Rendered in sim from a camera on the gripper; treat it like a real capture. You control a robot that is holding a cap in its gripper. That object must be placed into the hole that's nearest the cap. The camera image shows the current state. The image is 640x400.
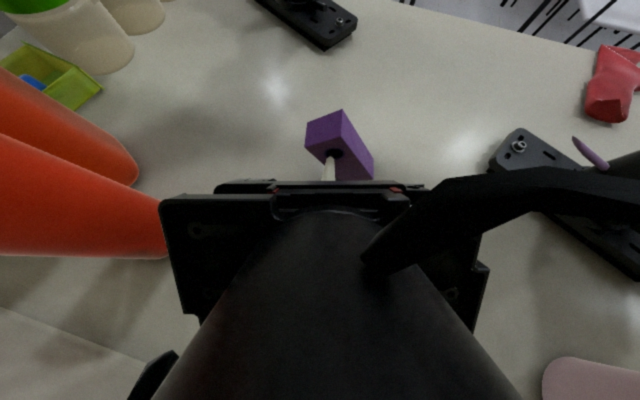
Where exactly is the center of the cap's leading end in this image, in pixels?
(330, 157)
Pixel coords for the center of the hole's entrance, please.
(334, 153)
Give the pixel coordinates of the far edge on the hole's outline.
(334, 158)
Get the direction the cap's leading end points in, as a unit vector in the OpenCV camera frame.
[0.10, -0.98, 0.19]
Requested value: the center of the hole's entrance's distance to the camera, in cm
16.8 cm
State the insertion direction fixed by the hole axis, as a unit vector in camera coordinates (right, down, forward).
[0.08, -0.94, 0.32]
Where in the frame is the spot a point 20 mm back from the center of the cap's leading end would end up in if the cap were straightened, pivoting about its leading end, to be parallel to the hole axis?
(329, 178)
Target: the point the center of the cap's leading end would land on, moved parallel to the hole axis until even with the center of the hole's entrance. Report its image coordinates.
(330, 153)
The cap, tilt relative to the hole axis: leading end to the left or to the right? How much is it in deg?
Right, 1°
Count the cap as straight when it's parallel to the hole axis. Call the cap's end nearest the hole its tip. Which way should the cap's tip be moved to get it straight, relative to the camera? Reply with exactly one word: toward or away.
away
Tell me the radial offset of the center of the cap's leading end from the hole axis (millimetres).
3.1 mm
